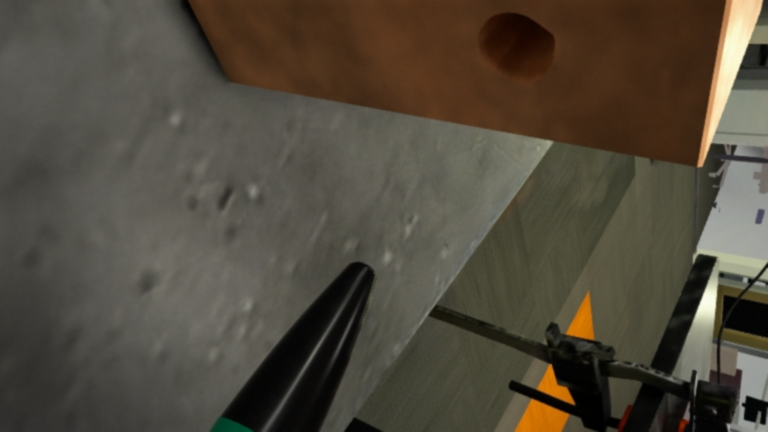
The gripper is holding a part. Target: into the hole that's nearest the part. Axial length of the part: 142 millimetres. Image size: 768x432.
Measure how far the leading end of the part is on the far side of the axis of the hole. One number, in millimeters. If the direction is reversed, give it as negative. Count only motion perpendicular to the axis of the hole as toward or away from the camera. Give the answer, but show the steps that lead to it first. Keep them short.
Leading end at [364, 269], hole at [516, 48]
Gap along the axis ≈ 34.5 mm
Pushed straight in, it lands at [488, 93]
Its miss has a component of 52.9 px further from the camera
Scale that way ≈ 5.45 px/mm
Offset = 52.9 / 5.45 = 9.7 mm
Answer: 9.7
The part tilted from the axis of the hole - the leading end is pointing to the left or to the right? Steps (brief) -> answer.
Leading end at [364, 269]
10 mm back along its center line: [322, 340]
If it were straight, that would be at [316, 337]
The difference has a component of 6.0 px to the right
At about 9.09 px/mm, that's 6.0 / 9.09 = 0.7 mm
Its tail end leans asin(0.7 / 10) = 4° that way, so its leading end points to the left
Answer: Left
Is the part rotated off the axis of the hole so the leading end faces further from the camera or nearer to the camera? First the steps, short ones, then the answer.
If it were straight, the part would be seen about 66° from end-on
It's seen about 64° from end-on
Its tail end leans 66 - 64 = 2° nearer to the camera, so its leading end points further from the camera
Answer: Further
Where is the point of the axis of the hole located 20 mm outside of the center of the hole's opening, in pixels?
[447, 146]
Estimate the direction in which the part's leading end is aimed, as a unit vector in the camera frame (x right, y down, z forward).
[0.45, -0.73, 0.52]
